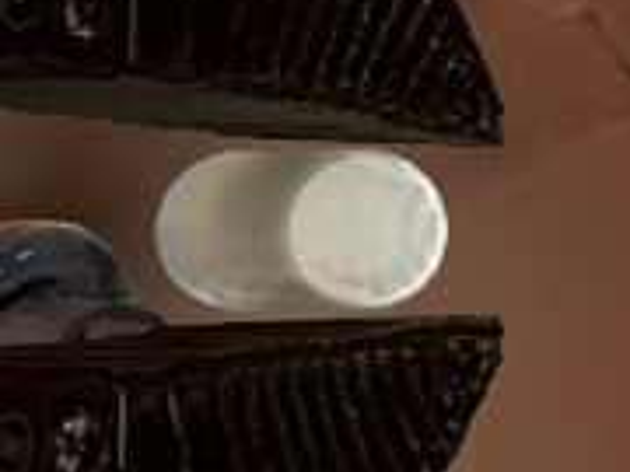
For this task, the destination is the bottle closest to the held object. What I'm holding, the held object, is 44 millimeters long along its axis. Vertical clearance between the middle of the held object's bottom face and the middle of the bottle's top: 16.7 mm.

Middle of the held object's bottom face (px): (242,230)
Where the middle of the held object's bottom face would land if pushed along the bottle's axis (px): (203,231)
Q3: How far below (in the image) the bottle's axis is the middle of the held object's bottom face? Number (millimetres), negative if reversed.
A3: -14.5
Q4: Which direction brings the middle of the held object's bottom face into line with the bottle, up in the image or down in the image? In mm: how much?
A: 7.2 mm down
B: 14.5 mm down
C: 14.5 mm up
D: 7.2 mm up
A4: B
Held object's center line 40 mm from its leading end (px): (356,230)
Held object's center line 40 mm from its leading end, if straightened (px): (358,226)
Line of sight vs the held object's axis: 14°
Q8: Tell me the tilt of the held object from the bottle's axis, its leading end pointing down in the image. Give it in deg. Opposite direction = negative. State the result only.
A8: -1
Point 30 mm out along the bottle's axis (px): (183,372)
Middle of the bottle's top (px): (118,359)
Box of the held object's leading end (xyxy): [154, 150, 325, 309]
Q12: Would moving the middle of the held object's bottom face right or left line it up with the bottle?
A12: Left
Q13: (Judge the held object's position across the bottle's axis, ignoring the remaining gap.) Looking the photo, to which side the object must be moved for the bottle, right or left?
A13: Left
